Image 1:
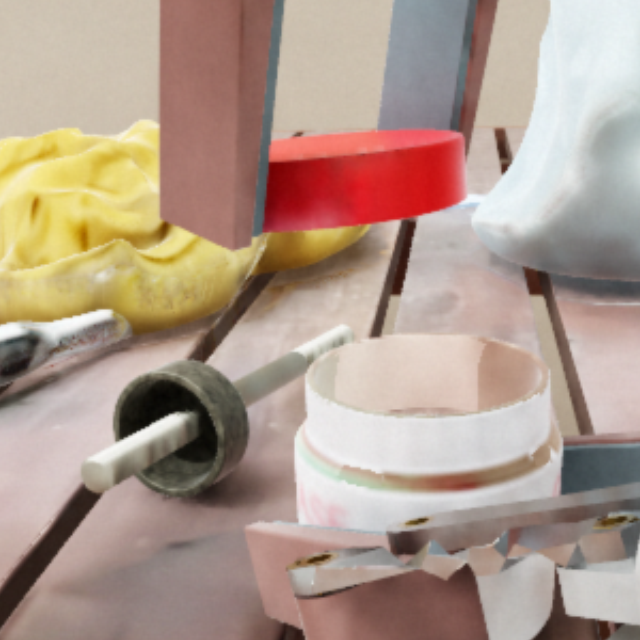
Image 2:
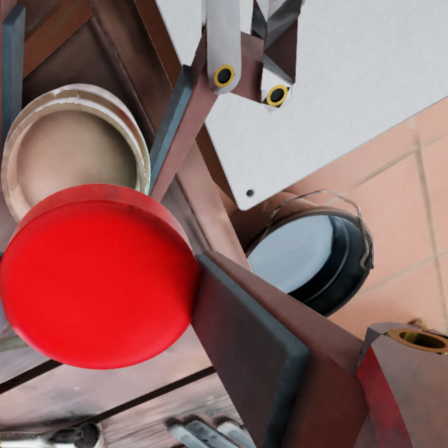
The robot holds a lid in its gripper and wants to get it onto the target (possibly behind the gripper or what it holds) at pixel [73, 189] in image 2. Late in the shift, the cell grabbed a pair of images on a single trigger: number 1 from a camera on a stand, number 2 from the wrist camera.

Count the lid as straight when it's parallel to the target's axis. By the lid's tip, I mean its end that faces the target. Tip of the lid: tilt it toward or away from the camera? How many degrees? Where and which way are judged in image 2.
Away, 4°
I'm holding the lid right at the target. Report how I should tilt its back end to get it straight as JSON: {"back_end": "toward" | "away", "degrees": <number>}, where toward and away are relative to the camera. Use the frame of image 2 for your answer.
{"back_end": "toward", "degrees": 4}
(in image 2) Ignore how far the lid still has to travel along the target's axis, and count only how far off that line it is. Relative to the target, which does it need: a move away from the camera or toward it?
toward
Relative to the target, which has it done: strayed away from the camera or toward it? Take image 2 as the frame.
away
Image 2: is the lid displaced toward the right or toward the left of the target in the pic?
toward the right
